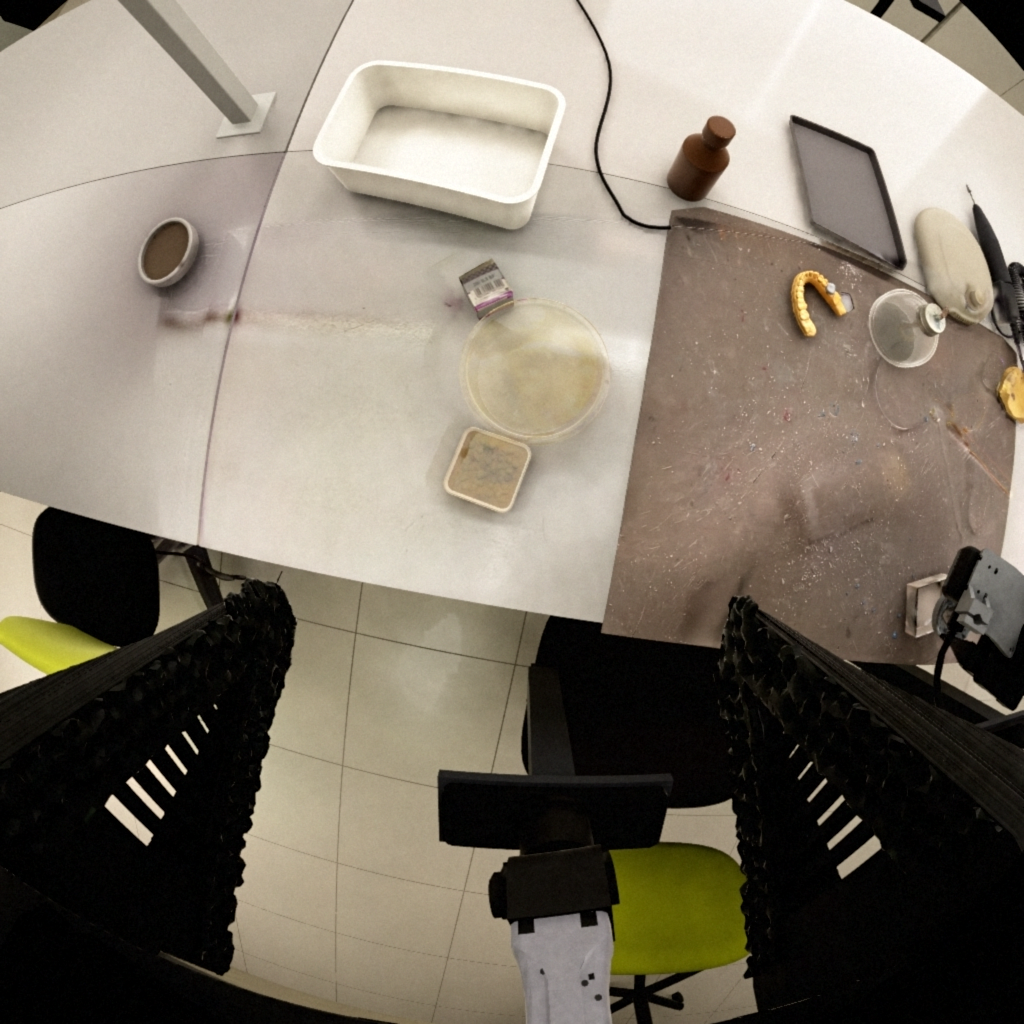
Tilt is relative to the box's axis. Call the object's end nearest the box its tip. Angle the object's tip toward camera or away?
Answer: toward

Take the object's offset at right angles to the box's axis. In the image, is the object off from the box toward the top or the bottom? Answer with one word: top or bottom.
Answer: bottom

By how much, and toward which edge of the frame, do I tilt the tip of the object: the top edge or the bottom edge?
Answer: 3.6° toward the top edge

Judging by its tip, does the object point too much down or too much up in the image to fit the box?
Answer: down

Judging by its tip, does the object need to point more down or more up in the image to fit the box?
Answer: up

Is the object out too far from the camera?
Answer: No

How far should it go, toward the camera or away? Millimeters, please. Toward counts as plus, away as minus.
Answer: -4.4 mm
